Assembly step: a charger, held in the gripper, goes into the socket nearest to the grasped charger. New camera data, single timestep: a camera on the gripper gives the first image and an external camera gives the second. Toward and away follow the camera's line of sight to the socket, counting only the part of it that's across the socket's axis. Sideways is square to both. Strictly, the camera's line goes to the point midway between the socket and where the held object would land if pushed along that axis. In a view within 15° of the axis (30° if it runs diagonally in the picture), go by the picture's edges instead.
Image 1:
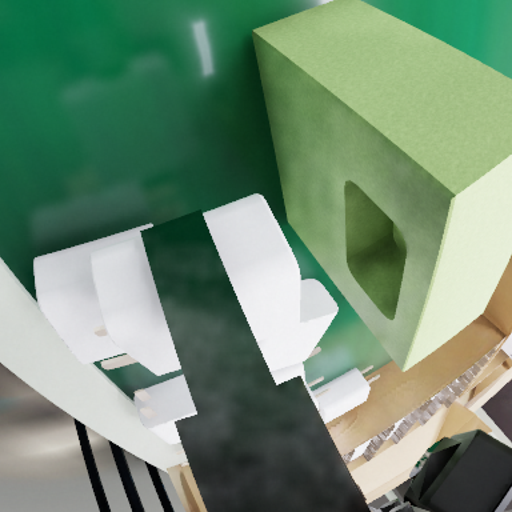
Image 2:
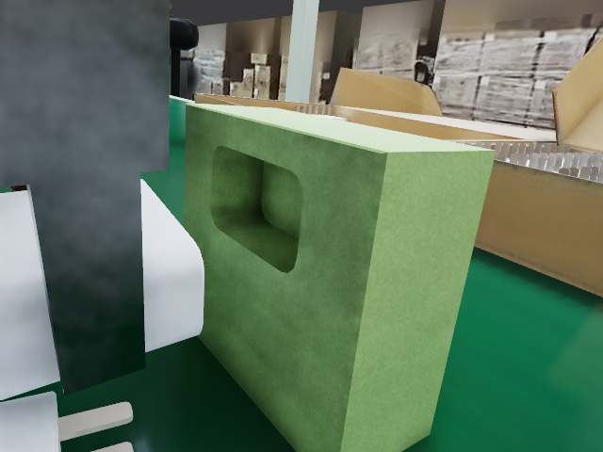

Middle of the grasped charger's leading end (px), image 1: (281, 265)
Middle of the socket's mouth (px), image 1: (371, 257)
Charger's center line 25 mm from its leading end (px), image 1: (203, 295)
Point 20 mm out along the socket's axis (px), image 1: (315, 289)
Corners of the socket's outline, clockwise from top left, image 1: (343, 171), (409, 238), (392, 326), (346, 269)
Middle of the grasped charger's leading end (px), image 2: (168, 250)
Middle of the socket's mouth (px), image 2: (249, 203)
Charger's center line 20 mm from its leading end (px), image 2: (91, 266)
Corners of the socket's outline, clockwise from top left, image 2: (213, 142), (305, 175), (294, 281), (210, 223)
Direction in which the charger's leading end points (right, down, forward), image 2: [0.82, -0.18, 0.55]
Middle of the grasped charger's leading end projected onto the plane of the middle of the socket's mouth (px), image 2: (243, 239)
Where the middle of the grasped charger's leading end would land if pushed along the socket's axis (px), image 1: (349, 228)
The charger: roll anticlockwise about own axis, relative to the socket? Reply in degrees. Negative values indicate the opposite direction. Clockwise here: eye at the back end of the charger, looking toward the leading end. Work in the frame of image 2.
-9
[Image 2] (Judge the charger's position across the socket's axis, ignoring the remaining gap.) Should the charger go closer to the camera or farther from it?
Closer
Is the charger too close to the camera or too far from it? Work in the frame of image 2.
Too far
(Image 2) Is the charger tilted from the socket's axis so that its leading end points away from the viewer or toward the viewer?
Toward
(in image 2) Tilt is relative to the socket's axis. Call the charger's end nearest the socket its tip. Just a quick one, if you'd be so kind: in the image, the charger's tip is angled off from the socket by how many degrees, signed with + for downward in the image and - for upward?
-4°
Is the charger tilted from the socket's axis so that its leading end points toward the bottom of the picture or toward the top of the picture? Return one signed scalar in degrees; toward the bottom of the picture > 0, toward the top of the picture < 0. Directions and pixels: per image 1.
5
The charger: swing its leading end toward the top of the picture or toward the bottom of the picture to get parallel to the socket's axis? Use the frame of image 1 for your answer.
Up
